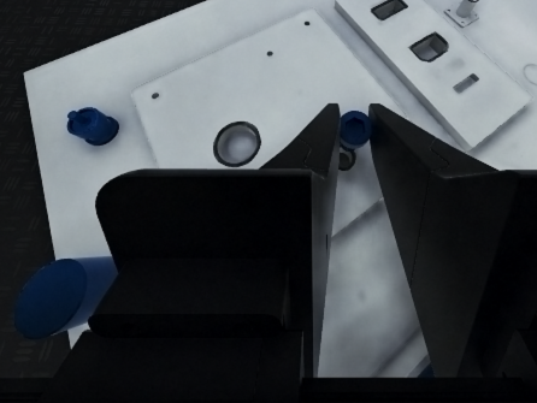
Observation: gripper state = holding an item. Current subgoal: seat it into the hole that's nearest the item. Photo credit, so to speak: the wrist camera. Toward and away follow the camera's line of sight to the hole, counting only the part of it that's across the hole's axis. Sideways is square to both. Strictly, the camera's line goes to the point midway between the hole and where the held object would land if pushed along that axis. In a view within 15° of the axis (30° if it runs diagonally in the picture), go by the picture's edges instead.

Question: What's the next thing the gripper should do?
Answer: Tilt the item's back end 6° away from the camera, pivoting on its bottom. Move the item 5.3 mm towards the camera. Then push it straight in.
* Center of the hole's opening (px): (342, 156)
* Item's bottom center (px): (348, 142)
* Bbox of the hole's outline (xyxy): [333, 146, 352, 166]
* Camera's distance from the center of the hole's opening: 13.7 cm
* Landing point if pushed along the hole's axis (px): (347, 146)
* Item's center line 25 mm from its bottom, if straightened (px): (356, 122)
